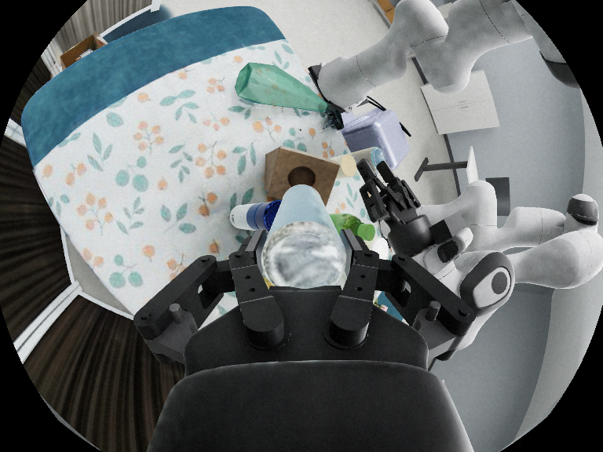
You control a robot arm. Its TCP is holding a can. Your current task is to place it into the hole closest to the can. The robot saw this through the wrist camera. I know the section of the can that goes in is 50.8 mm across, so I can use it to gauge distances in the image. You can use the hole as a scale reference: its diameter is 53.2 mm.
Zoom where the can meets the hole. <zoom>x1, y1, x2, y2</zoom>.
<zoom>150, 100, 390, 340</zoom>
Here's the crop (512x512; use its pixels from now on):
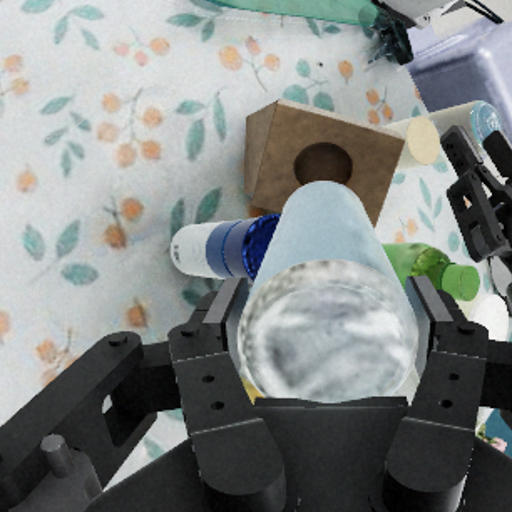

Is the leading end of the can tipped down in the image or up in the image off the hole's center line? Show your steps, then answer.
Leading end at [323, 222]
50 mm back along its center line: [324, 248]
If it were straight, that would be at [324, 257]
The difference has a component of 9.0 px up in the image
At about 1.85 px/mm, that's 9.0 / 1.85 = 4.9 mm
Its tail end leans asin(4.9 / 50) = 6° that way, so its leading end points down in the image
Final answer: down
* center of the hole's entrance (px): [323, 172]
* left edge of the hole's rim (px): [291, 173]
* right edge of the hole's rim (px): [354, 172]
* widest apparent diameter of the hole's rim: 63 px
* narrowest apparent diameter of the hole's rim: 60 px
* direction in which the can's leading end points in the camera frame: [-0.01, -0.35, 0.94]

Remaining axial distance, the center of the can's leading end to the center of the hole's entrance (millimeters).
Can't tell exactly from nearly end-on: probably 106 to 146 mm. A side view would help.
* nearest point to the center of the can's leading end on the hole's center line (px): [324, 223]
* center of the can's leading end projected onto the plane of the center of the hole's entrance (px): [322, 172]
